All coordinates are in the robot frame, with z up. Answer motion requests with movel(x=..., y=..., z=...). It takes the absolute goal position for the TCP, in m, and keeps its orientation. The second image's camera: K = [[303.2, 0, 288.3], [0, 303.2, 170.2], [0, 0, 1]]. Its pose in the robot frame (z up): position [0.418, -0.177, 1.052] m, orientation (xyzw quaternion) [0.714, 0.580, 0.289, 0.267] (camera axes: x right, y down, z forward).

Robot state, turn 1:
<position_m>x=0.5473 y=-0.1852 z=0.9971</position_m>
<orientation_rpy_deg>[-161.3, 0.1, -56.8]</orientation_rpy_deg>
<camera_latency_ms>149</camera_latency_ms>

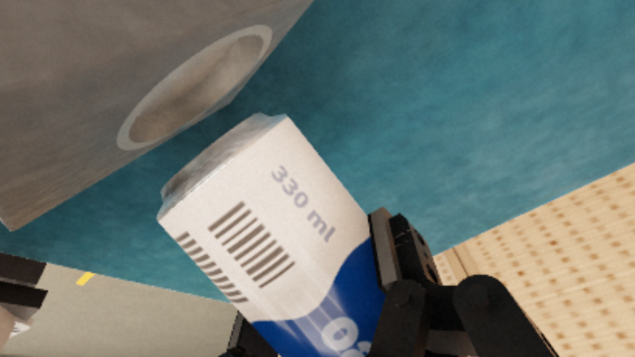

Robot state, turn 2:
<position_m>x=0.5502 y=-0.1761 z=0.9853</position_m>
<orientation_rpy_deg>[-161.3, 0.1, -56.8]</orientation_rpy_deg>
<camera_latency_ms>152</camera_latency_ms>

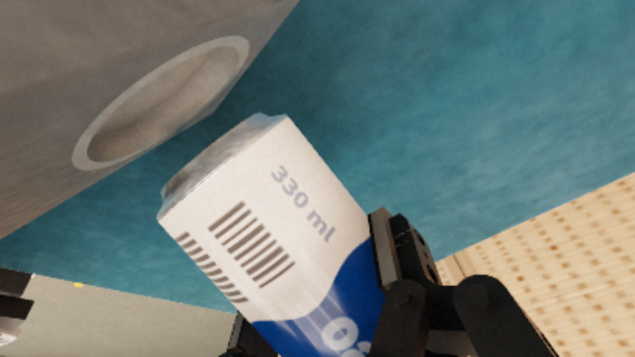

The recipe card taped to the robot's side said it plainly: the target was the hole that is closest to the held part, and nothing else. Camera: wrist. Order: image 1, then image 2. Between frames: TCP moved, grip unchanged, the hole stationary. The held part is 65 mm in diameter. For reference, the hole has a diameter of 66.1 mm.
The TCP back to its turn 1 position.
movel(x=0.5473, y=-0.1852, z=0.9971)
